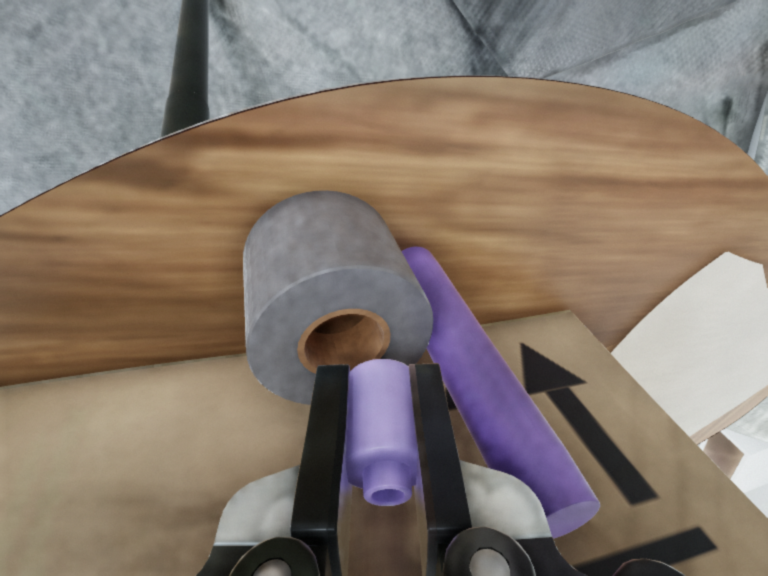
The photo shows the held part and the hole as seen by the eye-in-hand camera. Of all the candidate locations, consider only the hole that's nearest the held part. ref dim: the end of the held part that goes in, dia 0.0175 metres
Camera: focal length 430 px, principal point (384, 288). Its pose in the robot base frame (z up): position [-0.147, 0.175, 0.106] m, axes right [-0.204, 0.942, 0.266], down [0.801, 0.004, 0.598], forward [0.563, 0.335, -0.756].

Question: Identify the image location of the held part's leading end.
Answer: (381, 379)
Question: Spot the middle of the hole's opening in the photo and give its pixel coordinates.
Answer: (345, 345)
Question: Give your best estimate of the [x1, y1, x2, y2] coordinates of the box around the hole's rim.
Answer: [304, 314, 384, 373]
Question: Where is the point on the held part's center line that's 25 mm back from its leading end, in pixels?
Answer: (385, 492)
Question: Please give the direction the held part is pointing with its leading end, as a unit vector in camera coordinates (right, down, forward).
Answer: [-0.03, -0.67, 0.74]
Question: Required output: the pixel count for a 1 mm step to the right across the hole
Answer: 3.9
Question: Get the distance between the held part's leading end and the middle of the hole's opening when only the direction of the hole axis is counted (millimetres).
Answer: 16.2 mm
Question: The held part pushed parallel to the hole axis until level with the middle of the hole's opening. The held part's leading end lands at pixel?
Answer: (364, 331)
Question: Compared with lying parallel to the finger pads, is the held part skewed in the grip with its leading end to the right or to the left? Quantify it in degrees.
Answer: Left, 0.4°
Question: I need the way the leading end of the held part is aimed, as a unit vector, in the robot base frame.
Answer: [-0.11, 0.21, -0.97]
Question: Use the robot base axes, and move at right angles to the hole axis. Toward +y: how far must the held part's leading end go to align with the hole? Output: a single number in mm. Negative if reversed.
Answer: -4.4
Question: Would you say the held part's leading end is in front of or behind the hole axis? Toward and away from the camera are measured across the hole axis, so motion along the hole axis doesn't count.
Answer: In front
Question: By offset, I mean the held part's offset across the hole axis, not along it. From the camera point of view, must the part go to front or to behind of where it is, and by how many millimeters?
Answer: To behind, 2.6 mm
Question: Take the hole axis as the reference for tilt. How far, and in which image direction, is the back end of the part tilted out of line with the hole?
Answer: 13.9° to the left
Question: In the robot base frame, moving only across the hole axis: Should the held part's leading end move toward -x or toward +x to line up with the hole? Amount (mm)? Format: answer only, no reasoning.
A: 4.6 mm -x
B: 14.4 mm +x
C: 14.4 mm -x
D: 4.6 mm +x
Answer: D
